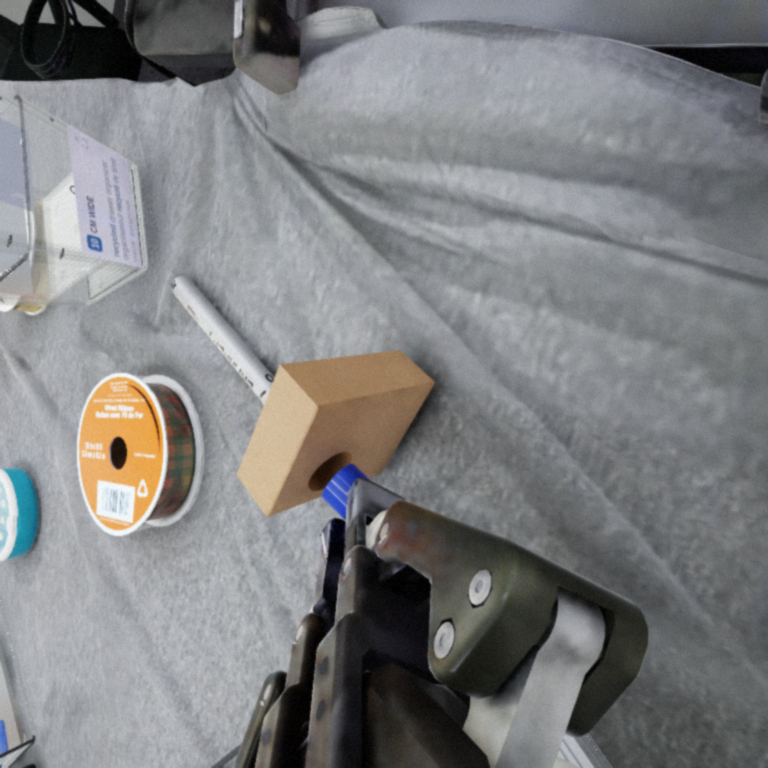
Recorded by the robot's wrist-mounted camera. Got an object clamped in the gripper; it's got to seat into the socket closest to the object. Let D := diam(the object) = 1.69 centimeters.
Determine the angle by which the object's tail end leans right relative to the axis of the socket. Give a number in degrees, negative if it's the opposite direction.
6
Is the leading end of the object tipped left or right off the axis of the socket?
Left
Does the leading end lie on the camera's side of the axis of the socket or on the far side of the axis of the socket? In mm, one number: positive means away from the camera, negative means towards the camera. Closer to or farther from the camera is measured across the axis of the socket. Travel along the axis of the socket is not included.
-7.4
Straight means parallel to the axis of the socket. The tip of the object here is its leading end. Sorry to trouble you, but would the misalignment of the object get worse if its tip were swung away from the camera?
No
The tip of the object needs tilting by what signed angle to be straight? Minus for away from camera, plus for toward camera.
-8°
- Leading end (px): (337, 480)
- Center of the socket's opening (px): (330, 471)
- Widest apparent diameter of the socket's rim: 55 px
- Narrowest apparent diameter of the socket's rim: 22 px
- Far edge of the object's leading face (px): (341, 484)
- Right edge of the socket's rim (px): (351, 454)
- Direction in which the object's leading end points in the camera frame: [-0.73, -0.61, 0.30]
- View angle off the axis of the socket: 66°
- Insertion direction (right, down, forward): [-0.64, -0.62, 0.46]
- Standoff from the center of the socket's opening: 7.8 mm
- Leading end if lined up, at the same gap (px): (342, 486)
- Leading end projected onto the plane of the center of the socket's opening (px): (325, 465)
